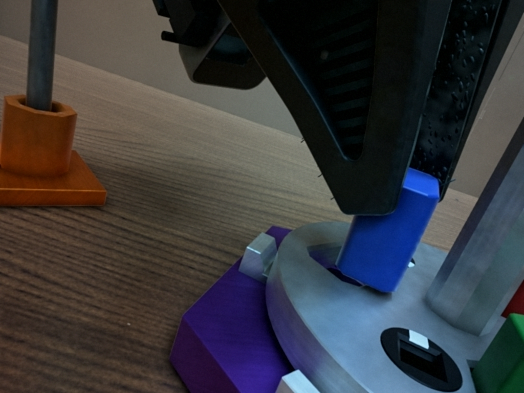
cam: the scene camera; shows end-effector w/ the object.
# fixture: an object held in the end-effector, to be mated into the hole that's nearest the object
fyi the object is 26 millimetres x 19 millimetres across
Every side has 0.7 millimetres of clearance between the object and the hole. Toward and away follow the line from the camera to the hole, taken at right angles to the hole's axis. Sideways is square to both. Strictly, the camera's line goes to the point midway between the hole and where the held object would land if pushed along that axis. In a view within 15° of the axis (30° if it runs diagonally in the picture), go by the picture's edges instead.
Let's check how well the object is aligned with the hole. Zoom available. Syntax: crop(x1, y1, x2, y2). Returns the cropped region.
crop(274, 100, 524, 350)
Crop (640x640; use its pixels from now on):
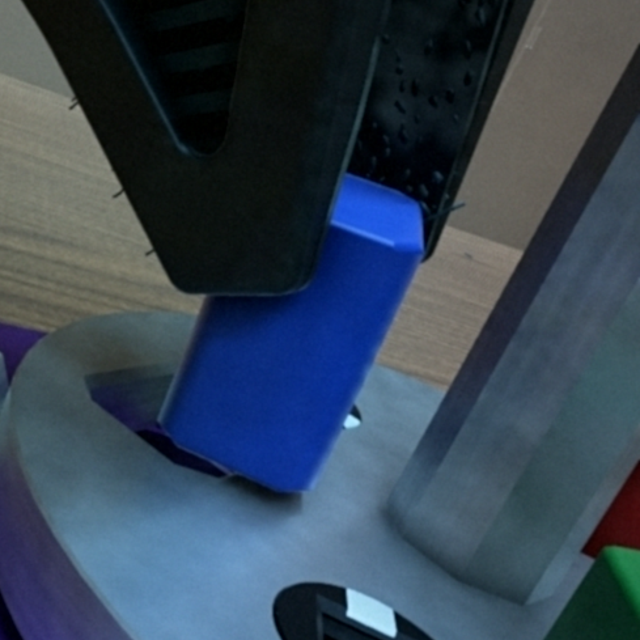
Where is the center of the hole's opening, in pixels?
(196, 413)
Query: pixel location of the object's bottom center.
(243, 426)
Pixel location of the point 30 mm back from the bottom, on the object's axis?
(335, 209)
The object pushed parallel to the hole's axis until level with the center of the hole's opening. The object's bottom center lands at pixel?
(235, 442)
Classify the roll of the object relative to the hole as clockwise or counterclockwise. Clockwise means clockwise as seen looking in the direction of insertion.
counterclockwise
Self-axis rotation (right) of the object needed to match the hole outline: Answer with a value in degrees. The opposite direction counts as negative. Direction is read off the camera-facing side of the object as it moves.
-25
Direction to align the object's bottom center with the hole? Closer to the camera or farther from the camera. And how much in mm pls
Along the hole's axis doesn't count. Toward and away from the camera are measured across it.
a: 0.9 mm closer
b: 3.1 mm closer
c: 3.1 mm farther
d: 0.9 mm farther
c
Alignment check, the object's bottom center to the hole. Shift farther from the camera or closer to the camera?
farther
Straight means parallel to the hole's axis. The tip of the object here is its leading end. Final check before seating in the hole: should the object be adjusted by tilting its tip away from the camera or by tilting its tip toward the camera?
It should be adjusted by tilting its tip 3° toward the camera.
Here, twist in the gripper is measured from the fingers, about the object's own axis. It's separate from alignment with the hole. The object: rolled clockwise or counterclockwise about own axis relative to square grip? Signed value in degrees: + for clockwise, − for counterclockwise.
-24
